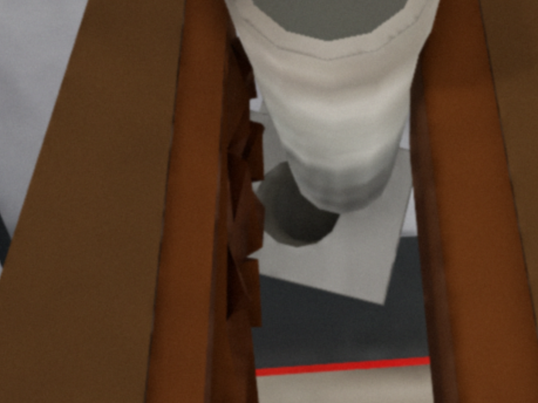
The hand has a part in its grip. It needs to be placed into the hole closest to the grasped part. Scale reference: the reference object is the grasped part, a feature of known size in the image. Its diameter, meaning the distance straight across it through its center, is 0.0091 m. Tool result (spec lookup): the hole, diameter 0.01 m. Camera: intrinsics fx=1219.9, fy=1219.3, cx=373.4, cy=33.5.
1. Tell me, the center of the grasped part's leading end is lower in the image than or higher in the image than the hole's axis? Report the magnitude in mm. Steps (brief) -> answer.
Leading end at (342, 164), hole at (298, 202)
Gap along the axis ≈ 30.0 mm
Pushed straight in, it lands at (343, 177)
Its miss has a component of 25.3 px up in the image
Scale that way ≈ 8.81 px/mm
Offset = 25.3 / 8.81 = 2.9 mm
So: 2.9 mm higher
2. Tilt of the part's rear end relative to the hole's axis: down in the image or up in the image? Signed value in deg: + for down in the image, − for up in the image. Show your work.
Leading end at (342, 164)
50 mm back along its center line: (335, 38)
If it were straight, that would be at (337, 114)
The difference has a component of 76.5 px up in the image
At about 19.83 px/mm, that's 76.5 / 19.83 = 3.9 mm
Its rear end leans asin(3.9 / 50) = 4° that way, so its leading end points down in the image
So: -4
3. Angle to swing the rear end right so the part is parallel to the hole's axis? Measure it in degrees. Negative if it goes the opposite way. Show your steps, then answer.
Leading end at (342, 164)
50 mm back along its center line: (335, 38)
If it were straight, that would be at (337, 114)
The difference has a component of 2.2 px left
At about 19.98 px/mm, that's 2.2 / 19.98 = 0.1 mm
Its rear end leans asin(0.1 / 50) = 0° that way
So: 0
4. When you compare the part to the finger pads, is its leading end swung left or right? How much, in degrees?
0°
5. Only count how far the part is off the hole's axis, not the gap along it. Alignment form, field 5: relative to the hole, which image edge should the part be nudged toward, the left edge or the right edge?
Left edge
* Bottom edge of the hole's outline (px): (297, 247)
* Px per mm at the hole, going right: 8.8
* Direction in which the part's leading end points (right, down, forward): [-0.02, 0.23, 0.97]
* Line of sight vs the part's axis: 7°
